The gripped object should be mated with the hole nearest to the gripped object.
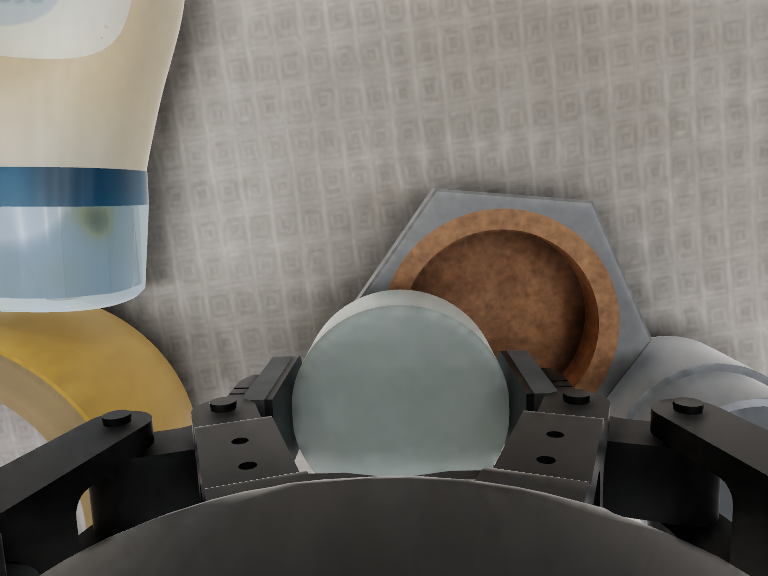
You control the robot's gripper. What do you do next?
Shift the gripped object 29.8 mm right and 6.5 mm to the near side. Then push it straight in.
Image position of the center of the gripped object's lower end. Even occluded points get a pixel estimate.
(400, 384)
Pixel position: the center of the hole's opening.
(499, 327)
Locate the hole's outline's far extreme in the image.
(524, 418)
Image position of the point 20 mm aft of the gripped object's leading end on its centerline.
(400, 410)
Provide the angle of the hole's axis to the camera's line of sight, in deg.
15°
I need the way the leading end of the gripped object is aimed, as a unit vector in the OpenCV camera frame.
[0.03, -0.17, 0.99]
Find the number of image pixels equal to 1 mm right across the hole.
3.7
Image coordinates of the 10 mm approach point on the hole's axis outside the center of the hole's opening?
(505, 336)
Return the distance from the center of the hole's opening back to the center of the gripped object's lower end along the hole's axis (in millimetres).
4.4 mm
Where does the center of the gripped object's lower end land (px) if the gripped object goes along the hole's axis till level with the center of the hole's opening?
(400, 379)
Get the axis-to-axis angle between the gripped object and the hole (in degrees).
1°
